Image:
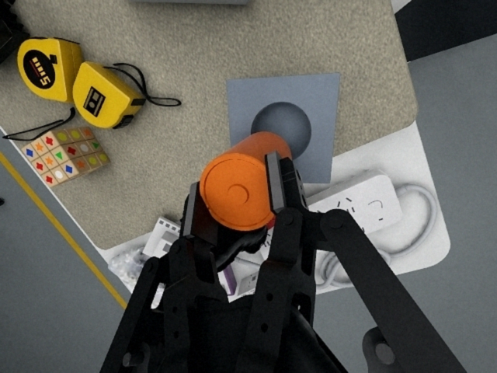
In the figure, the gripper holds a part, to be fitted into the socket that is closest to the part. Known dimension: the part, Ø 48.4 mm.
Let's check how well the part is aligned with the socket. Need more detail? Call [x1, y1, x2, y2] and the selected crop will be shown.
[210, 90, 370, 250]
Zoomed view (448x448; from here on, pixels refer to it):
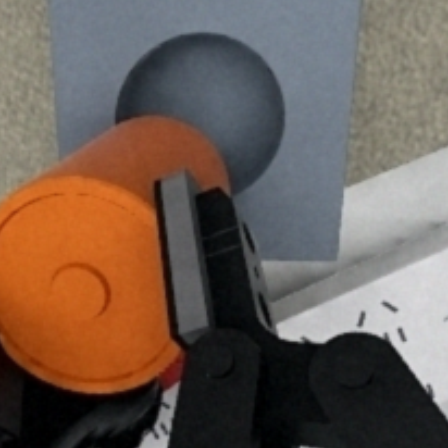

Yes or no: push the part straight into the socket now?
No. Tilt the part's back end 6 degrees right, pivoting on its leading end. Shift the part 13 mm right and 21 mm up in the image. Then slide it straight in.

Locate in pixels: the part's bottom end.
(153,192)

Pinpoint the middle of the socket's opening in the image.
(197,122)

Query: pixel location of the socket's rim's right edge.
(284,124)

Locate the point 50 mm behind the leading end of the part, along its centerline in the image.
(115,244)

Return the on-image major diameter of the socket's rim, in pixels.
173 px

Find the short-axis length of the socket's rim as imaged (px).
166 px

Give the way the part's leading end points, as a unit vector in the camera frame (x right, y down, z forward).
[0.25, -0.37, 0.89]

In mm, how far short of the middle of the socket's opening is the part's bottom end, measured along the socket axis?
Can't tell exactly when looking along the axis: roughly 0 to 9 mm. A side view would settle it.

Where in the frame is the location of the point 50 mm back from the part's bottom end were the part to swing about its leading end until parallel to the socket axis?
(134,241)

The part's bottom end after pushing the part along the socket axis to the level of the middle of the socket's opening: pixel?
(154,188)
